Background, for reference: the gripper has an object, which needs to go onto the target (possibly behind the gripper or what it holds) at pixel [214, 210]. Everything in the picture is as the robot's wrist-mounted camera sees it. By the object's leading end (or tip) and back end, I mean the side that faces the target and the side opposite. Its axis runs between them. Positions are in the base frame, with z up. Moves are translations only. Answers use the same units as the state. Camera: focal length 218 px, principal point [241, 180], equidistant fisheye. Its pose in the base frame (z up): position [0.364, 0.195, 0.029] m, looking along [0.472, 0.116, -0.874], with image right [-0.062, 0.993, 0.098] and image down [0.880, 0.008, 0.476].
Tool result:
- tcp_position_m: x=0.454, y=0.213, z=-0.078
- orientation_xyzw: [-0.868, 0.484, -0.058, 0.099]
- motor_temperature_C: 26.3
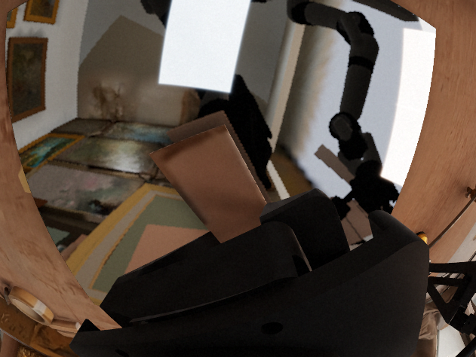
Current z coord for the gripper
-0.078 m

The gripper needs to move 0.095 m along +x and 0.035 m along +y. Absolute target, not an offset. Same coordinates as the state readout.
x=0.549, y=0.248, z=-0.078

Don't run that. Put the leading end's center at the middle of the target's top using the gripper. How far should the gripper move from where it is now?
x=0.011, y=-0.014, z=-0.022
